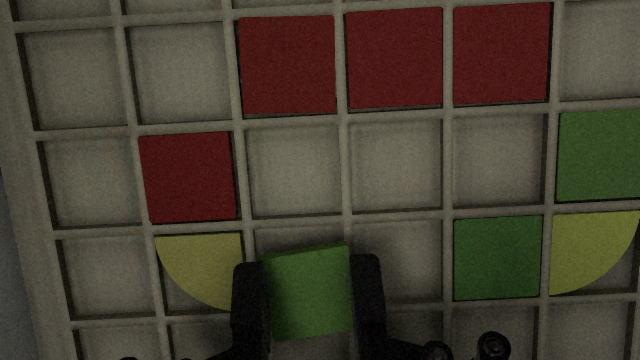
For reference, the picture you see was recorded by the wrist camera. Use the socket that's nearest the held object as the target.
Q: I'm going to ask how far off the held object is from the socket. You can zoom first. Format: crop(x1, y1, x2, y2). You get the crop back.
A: crop(170, 150, 380, 360)
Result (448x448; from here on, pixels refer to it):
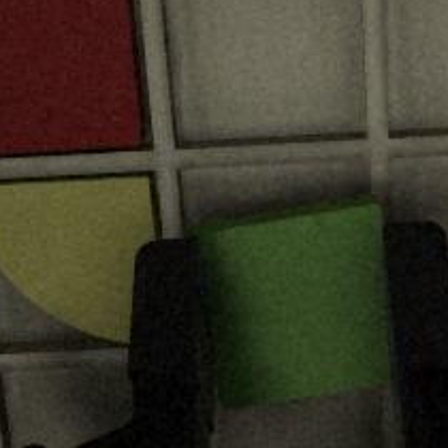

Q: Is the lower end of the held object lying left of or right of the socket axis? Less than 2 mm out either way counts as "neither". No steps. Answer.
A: right

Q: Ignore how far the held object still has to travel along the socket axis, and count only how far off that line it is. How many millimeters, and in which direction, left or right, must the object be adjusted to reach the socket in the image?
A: 3.1 mm, left
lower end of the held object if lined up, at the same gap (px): [277, 276]
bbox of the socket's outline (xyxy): [175, 158, 378, 345]
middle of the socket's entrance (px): [279, 254]

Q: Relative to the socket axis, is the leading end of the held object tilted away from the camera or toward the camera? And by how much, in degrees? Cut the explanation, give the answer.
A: 0 degrees
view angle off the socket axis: 24 degrees

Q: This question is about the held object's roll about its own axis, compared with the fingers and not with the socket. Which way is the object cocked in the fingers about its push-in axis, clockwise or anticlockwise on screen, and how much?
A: anticlockwise, 6°

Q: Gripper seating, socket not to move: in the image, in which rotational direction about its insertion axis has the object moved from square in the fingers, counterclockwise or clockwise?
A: Counterclockwise

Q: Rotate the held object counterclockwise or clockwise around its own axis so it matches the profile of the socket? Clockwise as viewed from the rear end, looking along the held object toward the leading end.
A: clockwise

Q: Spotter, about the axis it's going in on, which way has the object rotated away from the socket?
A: Counterclockwise

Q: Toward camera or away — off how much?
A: 2.9 mm away from the camera.

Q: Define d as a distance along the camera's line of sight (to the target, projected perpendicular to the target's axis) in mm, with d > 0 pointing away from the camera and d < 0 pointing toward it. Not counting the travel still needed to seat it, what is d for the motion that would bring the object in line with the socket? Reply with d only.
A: -2.9
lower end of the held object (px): [299, 297]
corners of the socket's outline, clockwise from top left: [175, 168], [370, 158], [378, 335], [191, 345]
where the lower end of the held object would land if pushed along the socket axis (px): [300, 274]
